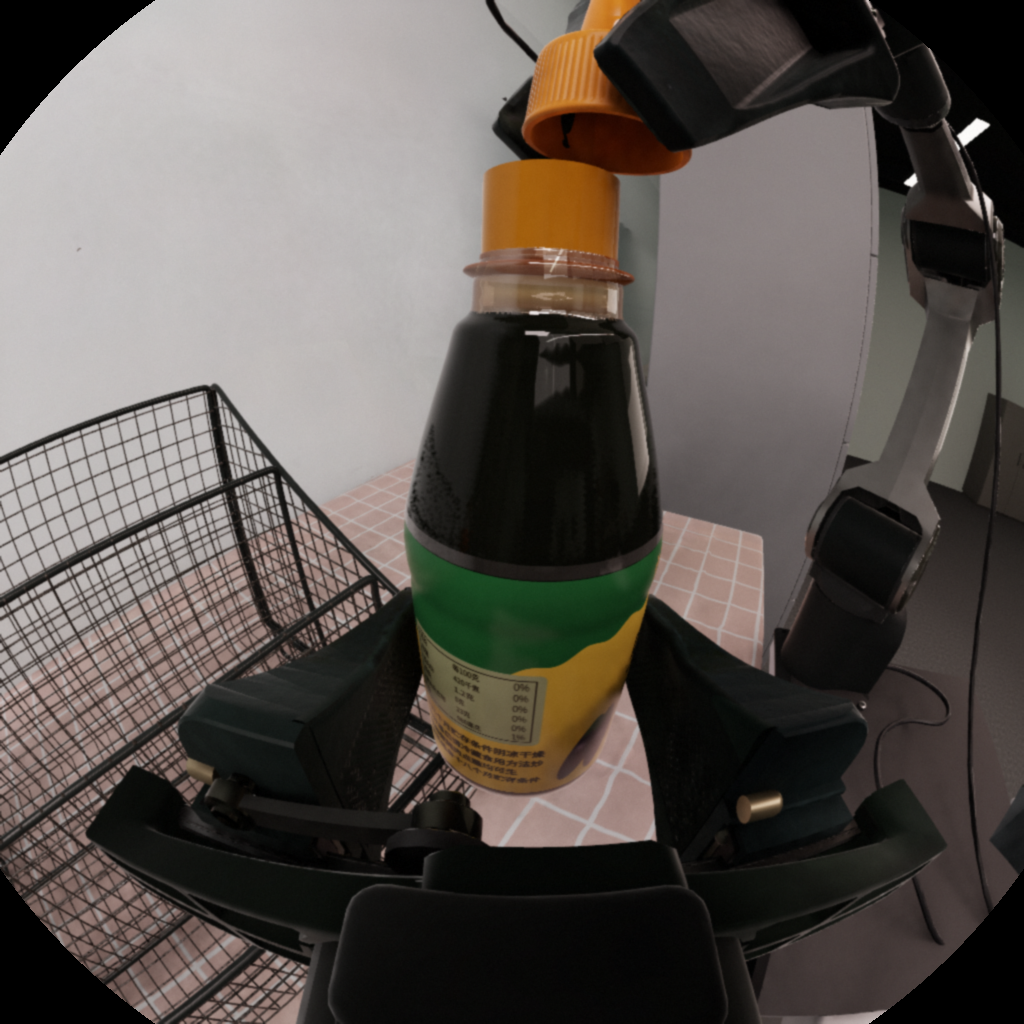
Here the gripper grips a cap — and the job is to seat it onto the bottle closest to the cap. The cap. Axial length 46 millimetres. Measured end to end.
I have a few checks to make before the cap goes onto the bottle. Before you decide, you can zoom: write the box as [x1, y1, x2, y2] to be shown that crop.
[430, 0, 790, 360]
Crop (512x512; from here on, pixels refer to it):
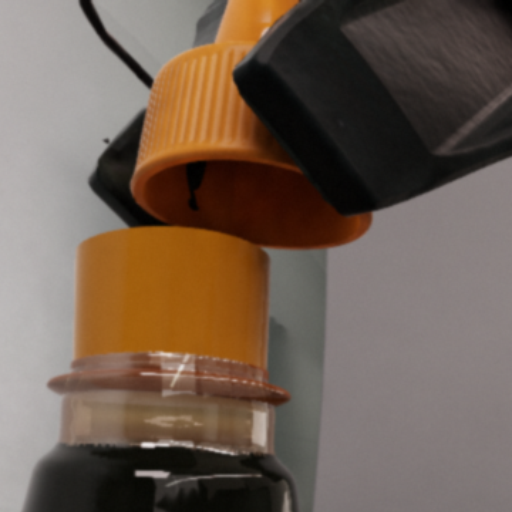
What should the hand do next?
Tilt the cap's tail end 5° left and 2° closer to the camera, pivoting on its bottom. Move the cap 10.0 mm left. Then slide it straight on.
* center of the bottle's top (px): [173, 256]
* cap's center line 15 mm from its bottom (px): [260, 123]
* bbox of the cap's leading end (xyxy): [129, 153, 372, 250]
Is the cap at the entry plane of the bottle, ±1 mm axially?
no
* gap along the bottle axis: 8.2 mm
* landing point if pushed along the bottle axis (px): [250, 261]
